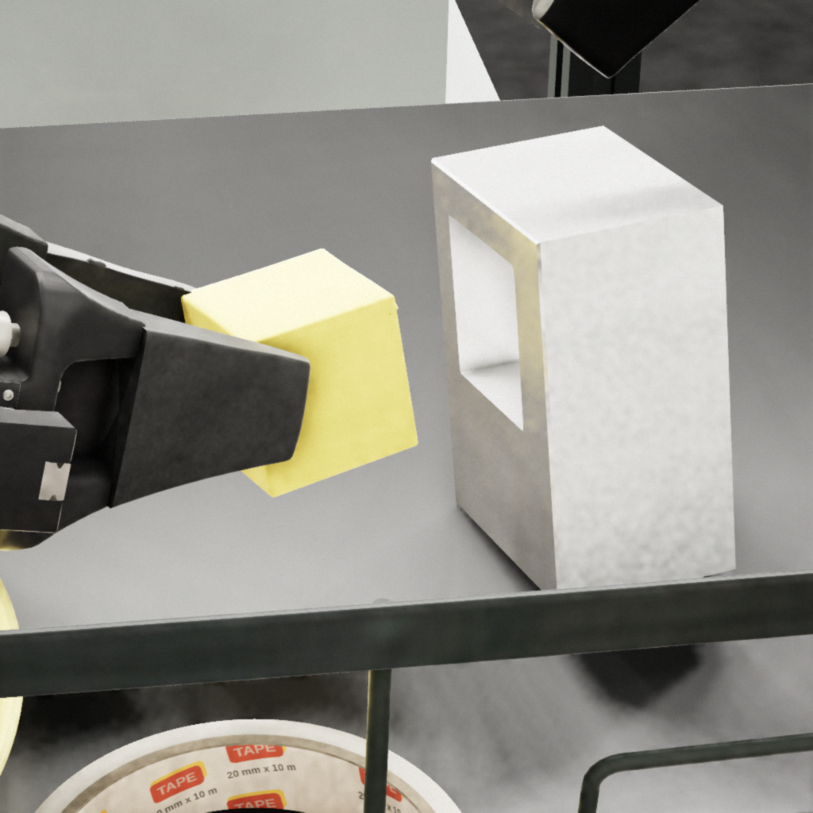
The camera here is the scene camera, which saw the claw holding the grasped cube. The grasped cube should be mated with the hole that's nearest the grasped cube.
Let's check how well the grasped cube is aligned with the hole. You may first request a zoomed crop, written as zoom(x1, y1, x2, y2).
zoom(260, 190, 600, 530)
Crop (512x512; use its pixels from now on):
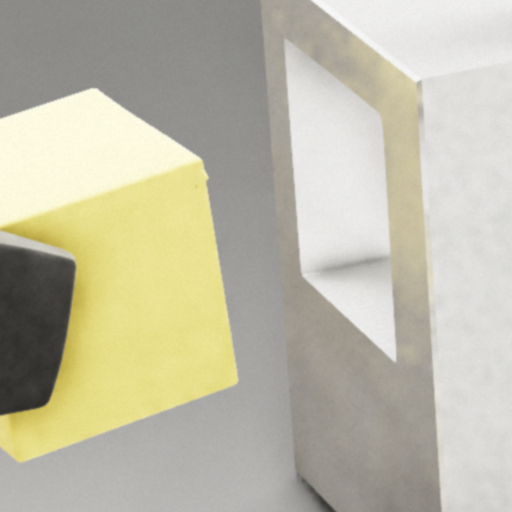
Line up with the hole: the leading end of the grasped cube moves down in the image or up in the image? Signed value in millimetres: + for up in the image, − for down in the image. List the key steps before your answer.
Leading end at (169, 233), hole at (340, 197)
Gap along the axis ≈ 25.8 mm
Pushed straight in, it lands at (340, 197)
Its miss has a component of 0.1 px up in the image
Scale that way ≈ 7.1 px/mm
Offset = 0.1 / 7.1 = 0.0 mm
So: 0.0
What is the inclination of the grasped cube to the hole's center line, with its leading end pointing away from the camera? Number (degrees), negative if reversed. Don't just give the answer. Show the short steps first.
If it were straight, the grasped cube would be seen about 73° from end-on
It's seen about 70° from end-on
Its back end leans 73 - 70 = 3° closer to the camera, so its leading end points farther from the camera
So: 3
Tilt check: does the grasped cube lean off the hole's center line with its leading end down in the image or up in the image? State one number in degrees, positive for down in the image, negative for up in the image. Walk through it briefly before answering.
Leading end at (169, 233)
10 mm back along its center line: (105, 255)
If it were straight, that would be at (101, 247)
The difference has a component of 8.8 px down in the image
At about 7.21 px/mm, that's 8.8 / 7.21 = 1.2 mm
Its back end leans asin(1.2 / 10) = 7° that way, so its leading end points up in the image
So: -7
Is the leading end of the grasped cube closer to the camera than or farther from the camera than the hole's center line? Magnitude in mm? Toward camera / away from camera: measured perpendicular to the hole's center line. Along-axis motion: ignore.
closer, 0.2 mm
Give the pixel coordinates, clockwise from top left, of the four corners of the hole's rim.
(283, 35), (382, 115), (397, 365), (300, 274)
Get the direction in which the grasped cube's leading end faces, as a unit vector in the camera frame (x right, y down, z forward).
[0.88, -0.31, 0.35]
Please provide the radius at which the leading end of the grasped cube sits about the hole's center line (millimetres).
0.2 mm
